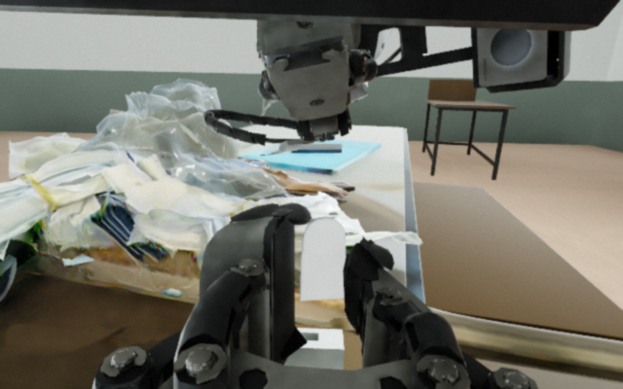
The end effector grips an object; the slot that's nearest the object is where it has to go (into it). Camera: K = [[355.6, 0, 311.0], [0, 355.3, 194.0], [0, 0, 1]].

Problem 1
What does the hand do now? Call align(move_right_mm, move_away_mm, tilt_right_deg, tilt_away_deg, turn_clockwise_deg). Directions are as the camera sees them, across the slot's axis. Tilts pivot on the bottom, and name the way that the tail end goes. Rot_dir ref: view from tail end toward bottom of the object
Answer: align(-12.1, 9.1, 0, -3, 11)
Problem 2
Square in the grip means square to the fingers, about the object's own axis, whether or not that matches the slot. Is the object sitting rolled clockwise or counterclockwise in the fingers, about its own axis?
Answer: counterclockwise
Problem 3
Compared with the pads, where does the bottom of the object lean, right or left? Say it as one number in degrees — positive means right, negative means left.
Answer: 0
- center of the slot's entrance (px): (294, 336)
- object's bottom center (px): (322, 299)
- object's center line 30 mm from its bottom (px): (324, 233)
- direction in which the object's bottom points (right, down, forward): [-0.03, 0.97, 0.25]
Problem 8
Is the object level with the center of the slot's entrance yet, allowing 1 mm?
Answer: no
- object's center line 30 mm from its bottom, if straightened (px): (324, 235)
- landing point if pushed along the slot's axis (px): (320, 350)
